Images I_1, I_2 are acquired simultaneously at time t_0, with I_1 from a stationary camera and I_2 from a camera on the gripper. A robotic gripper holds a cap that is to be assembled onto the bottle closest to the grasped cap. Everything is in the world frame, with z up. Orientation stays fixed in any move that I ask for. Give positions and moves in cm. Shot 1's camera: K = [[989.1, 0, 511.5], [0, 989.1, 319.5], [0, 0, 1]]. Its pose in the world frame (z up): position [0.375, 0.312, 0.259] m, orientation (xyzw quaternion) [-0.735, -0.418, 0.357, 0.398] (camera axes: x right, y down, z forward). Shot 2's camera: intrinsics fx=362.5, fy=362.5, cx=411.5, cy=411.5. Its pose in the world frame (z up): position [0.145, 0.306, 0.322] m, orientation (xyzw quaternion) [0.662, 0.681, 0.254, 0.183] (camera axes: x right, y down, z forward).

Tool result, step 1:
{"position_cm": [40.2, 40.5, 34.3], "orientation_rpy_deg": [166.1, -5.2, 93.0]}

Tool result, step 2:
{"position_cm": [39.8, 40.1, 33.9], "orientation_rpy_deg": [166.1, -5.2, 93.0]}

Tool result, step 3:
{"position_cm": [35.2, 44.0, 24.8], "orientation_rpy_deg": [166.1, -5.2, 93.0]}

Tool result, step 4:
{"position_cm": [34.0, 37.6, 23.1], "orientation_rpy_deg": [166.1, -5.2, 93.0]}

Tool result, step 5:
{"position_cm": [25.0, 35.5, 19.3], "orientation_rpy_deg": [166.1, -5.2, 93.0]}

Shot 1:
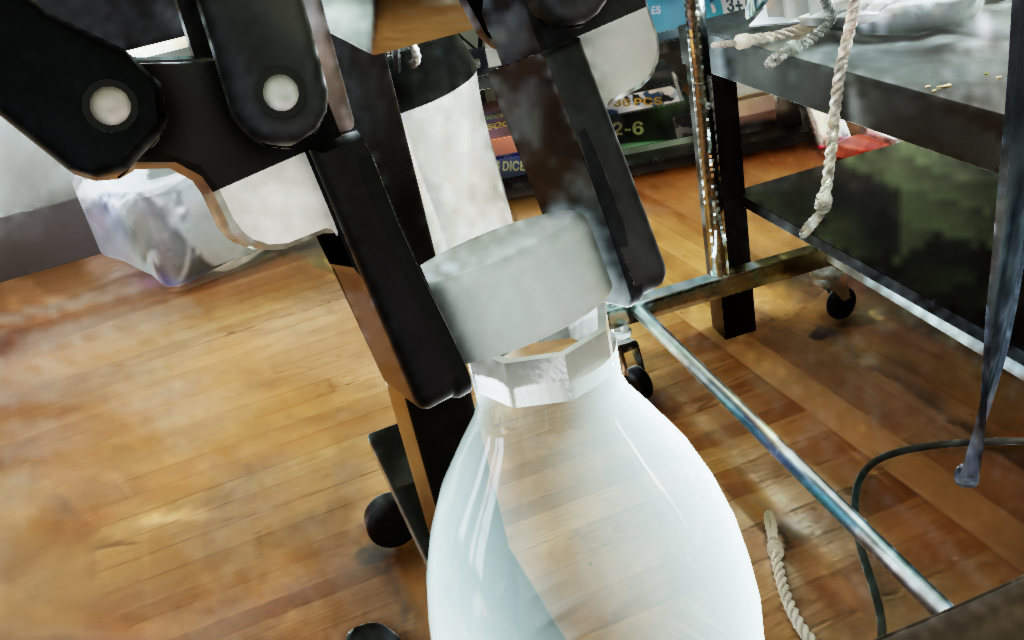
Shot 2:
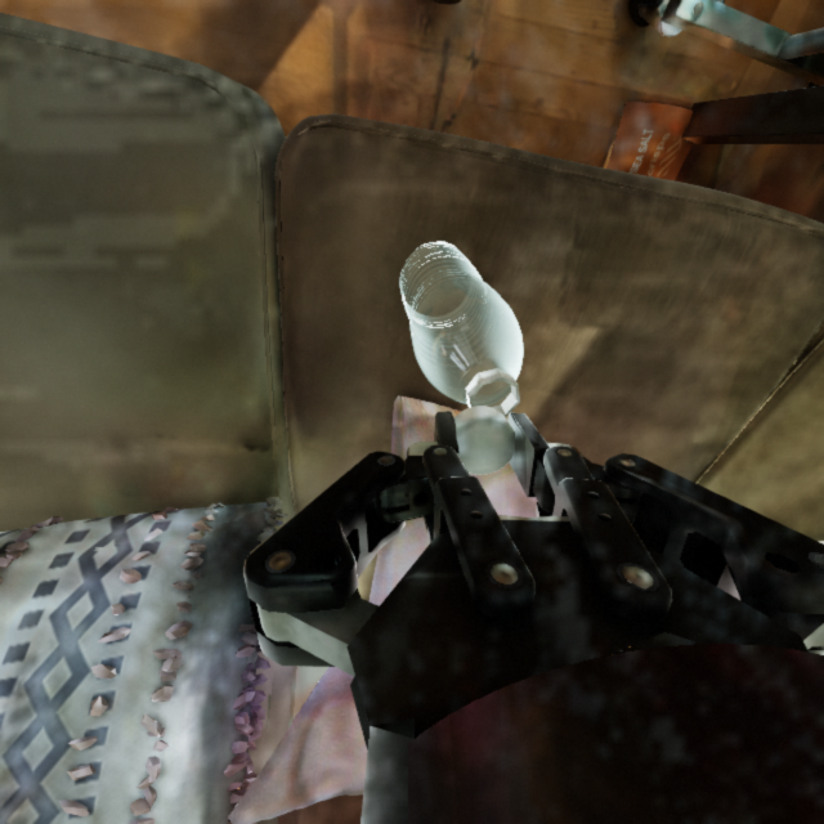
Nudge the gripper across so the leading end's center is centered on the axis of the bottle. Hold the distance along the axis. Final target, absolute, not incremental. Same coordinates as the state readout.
[23.6, 36.3, 19.3]
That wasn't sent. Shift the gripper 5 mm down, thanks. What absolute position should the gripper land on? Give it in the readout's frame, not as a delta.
[25.0, 35.5, 18.8]
